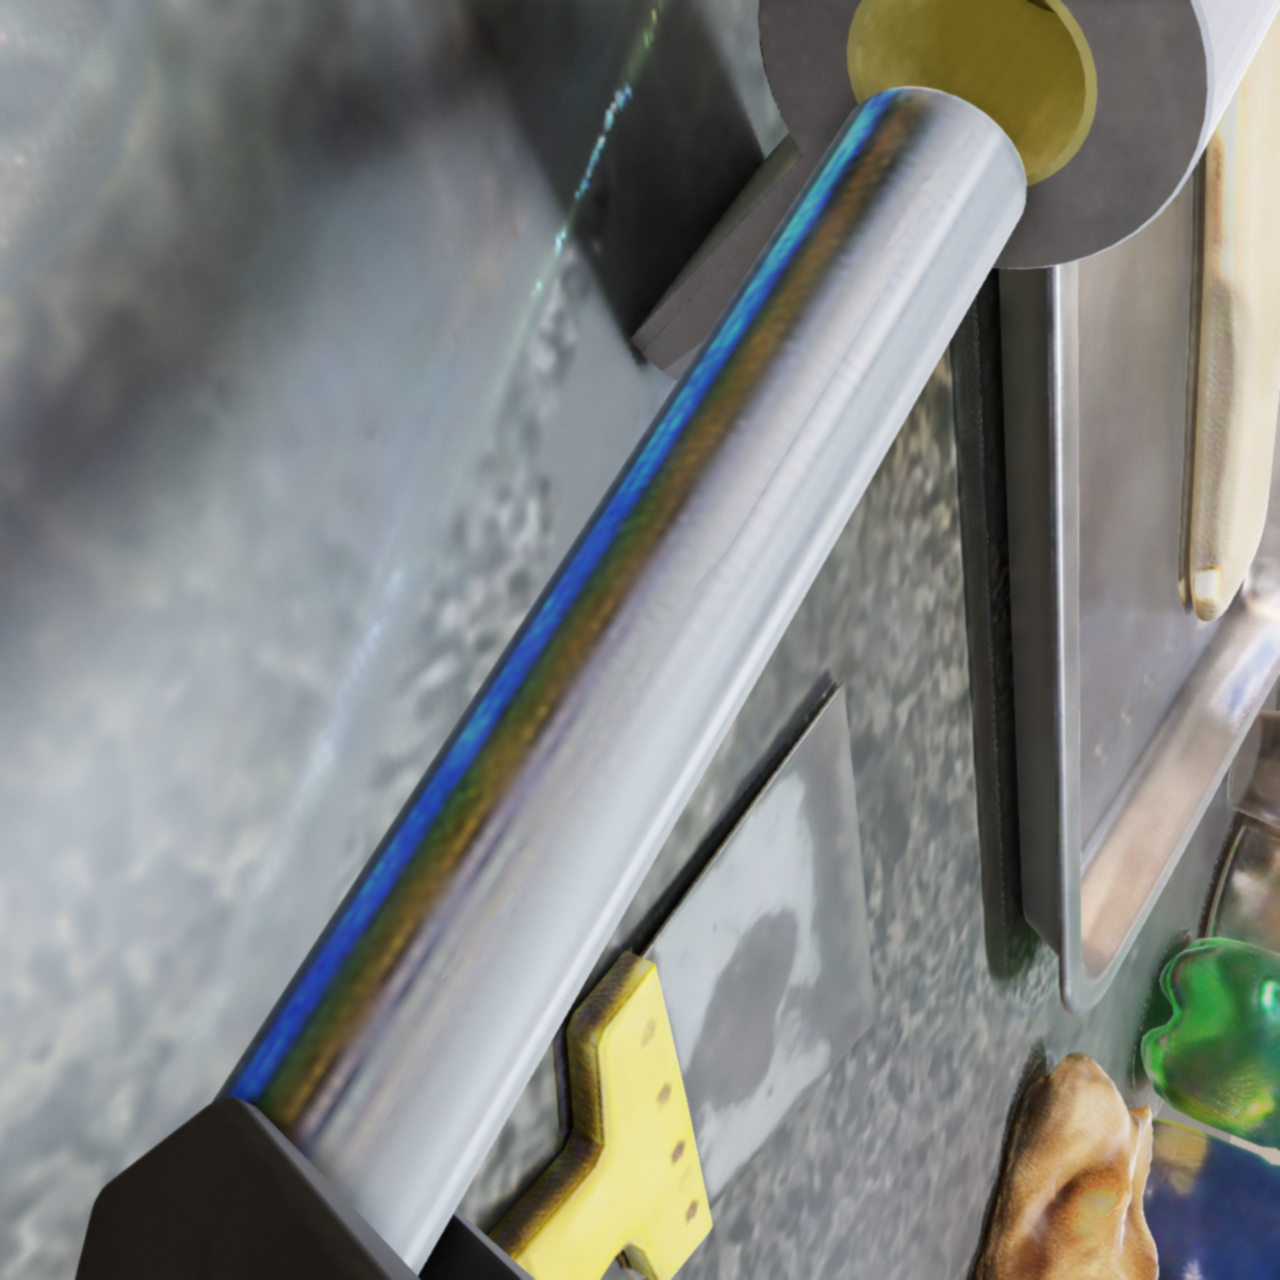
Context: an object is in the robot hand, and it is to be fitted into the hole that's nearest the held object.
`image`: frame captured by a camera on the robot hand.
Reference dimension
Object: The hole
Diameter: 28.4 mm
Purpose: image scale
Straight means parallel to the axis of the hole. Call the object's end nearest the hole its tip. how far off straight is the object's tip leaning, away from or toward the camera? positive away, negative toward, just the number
-6°
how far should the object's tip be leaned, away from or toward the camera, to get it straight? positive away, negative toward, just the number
+6°
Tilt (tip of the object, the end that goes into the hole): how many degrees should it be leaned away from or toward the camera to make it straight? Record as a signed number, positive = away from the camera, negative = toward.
6°
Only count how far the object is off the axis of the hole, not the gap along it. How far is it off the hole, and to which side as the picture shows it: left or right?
3 mm to the right
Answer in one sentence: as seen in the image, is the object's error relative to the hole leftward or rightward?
Its error is rightward.
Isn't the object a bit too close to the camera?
No
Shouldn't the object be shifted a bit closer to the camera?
Yes
